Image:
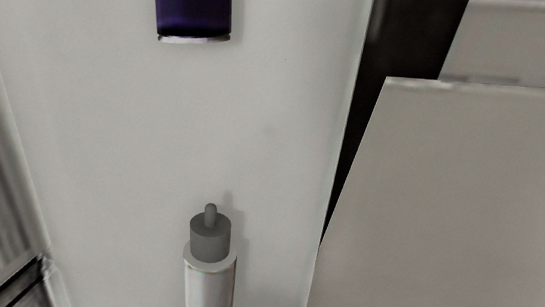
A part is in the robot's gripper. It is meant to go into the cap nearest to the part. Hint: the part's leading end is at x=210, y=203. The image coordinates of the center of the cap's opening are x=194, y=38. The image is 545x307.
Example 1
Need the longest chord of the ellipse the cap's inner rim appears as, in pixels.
60 px

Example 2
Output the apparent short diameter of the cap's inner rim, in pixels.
7 px

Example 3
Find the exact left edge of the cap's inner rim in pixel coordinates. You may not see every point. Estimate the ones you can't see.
x=163, y=39

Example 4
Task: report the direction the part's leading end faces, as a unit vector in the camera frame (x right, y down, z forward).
[0.01, -0.85, -0.52]

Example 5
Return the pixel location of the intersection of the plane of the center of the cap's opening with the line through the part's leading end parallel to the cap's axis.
x=211, y=41

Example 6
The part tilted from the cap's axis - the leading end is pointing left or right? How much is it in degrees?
Right, 1 deg

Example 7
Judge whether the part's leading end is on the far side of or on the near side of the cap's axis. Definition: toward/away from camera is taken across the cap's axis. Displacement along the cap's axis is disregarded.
Near side

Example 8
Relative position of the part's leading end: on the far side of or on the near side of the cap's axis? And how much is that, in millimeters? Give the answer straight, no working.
Near side, 4.1 mm

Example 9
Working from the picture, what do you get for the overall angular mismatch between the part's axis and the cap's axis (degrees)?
1 deg

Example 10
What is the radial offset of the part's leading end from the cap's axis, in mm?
5.1 mm
